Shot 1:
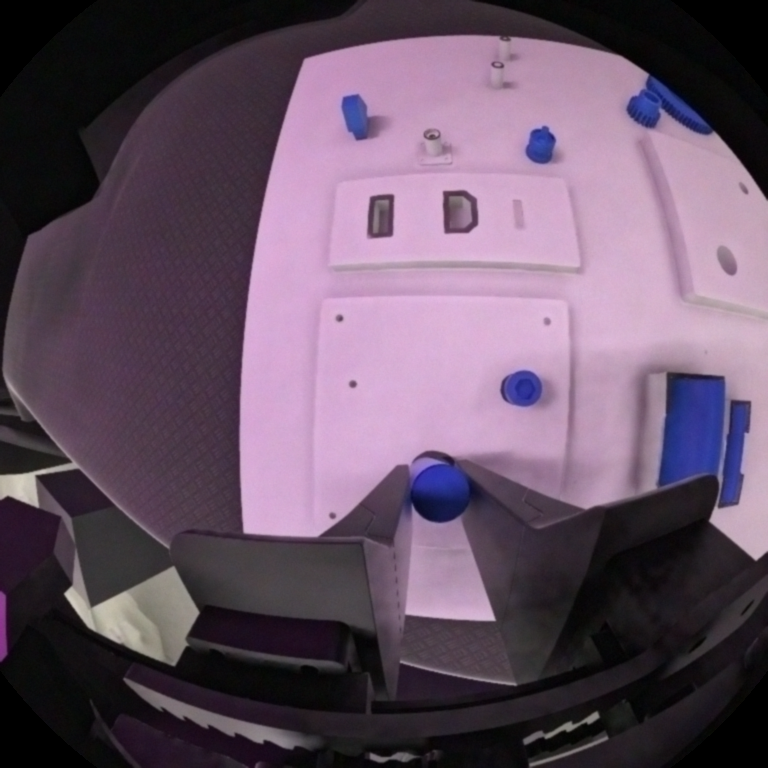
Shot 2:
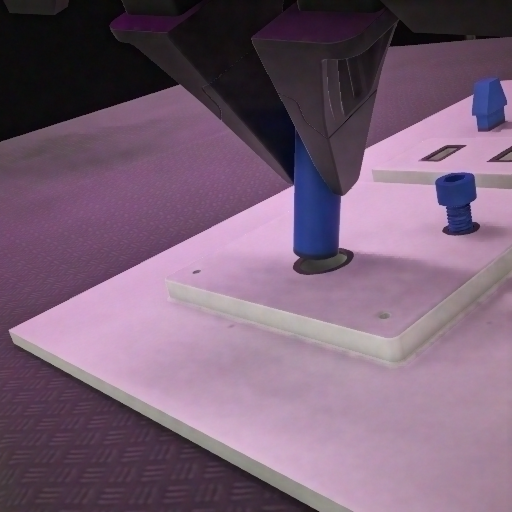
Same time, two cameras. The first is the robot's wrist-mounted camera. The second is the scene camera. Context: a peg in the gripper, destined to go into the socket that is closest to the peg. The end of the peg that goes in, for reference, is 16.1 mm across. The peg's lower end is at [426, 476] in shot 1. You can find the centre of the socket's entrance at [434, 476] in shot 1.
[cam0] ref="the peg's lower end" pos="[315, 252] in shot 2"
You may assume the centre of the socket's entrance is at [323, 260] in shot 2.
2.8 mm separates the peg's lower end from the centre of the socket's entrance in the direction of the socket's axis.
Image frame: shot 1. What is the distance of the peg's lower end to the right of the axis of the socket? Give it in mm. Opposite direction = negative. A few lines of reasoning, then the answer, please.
Leading end at [426, 476], socket at [434, 476]
Gap along the axis ≈ 2.8 mm
Pushed straight in, it lands at [426, 475]
Its miss has a component of 7.5 px left
Scale that way ≈ 2.38 px/mm
Offset = 7.5 / 2.38 = 3.2 mm
Answer: -3.2
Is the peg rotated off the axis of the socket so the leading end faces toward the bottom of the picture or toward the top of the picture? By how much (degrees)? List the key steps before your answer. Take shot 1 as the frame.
Leading end at [426, 476]
30 mm back along its center line: [433, 485]
If it were straight, that would be at [417, 499]
The difference has a component of 13.5 px toward the top of the picture
At about 2.92 px/mm, that's 13.5 / 2.92 = 4.6 mm
Its rear end leans asin(4.6 / 30) = 9° that way, so its leading end points toward the bottom of the picture
Answer: down, 9°
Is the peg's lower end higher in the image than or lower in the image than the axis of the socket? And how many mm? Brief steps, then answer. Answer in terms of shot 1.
Leading end at [426, 476], socket at [434, 476]
Gap along the axis ≈ 2.8 mm
Pushed straight in, it lands at [426, 475]
Its miss has a component of 1.2 px toward the top of the picture
Scale that way ≈ 2.29 px/mm
Offset = 1.2 / 2.29 = 0.5 mm
Answer: higher, 0.5 mm
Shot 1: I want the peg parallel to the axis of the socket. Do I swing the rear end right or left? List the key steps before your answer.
Leading end at [426, 476]
30 mm back along its center line: [433, 485]
If it were straight, that would be at [417, 499]
The difference has a component of 15.7 px right
At about 3.08 px/mm, that's 15.7 / 3.08 = 5.1 mm
Its rear end leans asin(5.1 / 30) = 10° that way, so its leading end points left
Answer: left
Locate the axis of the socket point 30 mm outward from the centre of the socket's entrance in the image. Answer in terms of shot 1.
[427, 498]
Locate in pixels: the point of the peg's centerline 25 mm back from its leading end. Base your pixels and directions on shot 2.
[317, 184]
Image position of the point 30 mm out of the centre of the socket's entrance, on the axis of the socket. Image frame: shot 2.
[305, 180]
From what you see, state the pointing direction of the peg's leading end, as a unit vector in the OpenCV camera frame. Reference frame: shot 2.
[0.01, 0.93, 0.37]
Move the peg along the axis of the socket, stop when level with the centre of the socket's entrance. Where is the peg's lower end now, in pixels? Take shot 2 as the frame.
[317, 259]
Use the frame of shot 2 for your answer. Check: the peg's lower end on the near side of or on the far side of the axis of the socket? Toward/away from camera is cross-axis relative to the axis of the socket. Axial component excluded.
far side
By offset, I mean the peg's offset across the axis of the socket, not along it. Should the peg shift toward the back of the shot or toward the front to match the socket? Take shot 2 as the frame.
Toward the front
